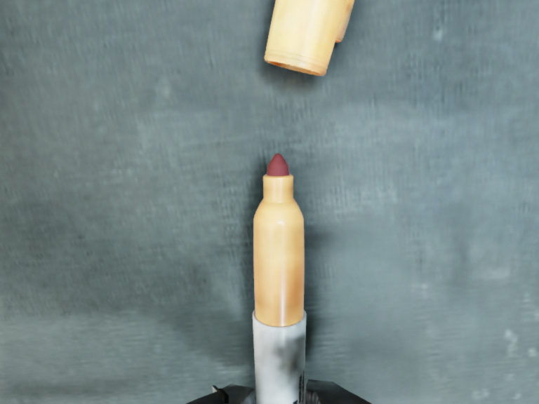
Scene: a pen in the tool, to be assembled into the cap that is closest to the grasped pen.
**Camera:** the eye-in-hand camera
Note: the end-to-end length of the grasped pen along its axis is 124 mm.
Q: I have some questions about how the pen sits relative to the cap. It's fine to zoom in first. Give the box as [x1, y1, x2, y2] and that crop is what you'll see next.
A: [140, 10, 440, 310]
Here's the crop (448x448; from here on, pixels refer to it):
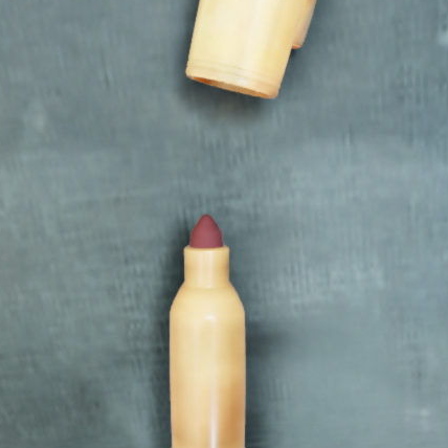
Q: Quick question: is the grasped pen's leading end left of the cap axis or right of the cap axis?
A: Right
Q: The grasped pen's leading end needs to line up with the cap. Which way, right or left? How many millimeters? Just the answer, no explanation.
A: Left, 1 mm
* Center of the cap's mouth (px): (230, 87)
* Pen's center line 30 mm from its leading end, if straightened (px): (160, 398)
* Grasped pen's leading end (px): (206, 213)
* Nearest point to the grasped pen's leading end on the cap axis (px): (201, 207)
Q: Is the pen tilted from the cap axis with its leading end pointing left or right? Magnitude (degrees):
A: Left, 14 degrees
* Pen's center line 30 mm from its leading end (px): (207, 411)
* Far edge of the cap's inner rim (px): (230, 90)
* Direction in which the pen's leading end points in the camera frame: [-0.01, -0.98, -0.22]
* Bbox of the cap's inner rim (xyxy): [191, 76, 270, 97]
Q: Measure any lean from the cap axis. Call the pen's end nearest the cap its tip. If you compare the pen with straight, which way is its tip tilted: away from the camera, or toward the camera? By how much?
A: Away from the camera, 5 degrees
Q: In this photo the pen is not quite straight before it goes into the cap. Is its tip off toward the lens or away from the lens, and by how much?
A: Away from the lens, 5°
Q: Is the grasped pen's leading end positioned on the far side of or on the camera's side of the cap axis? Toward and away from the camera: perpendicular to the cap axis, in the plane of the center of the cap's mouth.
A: Camera's side
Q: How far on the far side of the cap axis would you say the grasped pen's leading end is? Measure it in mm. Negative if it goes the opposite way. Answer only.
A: -5
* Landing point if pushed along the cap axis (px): (237, 86)
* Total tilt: 15 degrees
